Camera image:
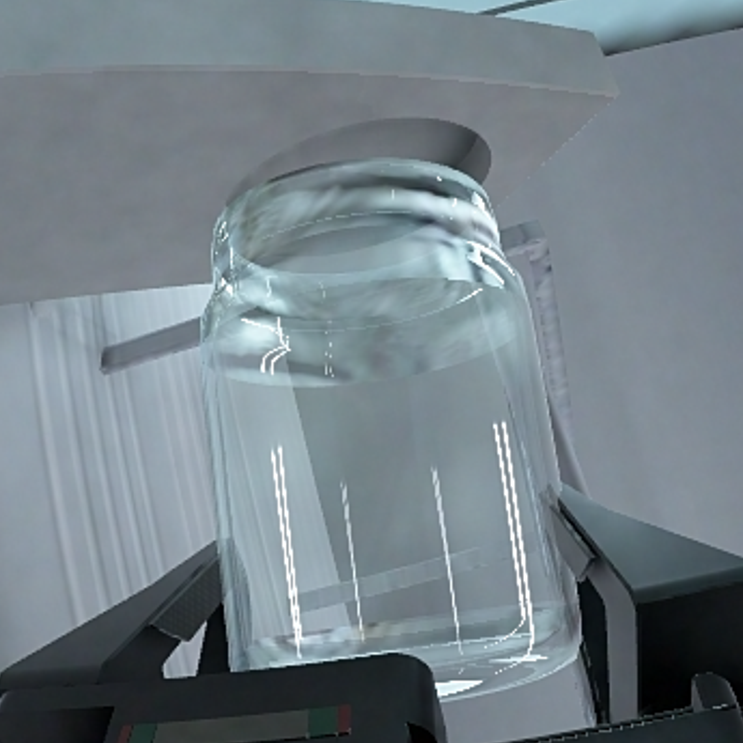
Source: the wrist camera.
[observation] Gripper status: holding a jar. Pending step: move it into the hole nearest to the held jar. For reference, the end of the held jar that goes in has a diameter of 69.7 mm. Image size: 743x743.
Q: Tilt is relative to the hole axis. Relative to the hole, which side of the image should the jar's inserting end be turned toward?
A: Left
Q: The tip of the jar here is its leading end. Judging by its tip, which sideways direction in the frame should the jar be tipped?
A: Left
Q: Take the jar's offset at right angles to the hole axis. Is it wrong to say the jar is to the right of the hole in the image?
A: Yes
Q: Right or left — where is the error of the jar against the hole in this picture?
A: Left
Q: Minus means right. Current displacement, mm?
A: 3.7 mm
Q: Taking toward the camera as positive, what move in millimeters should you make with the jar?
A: -7.9 mm
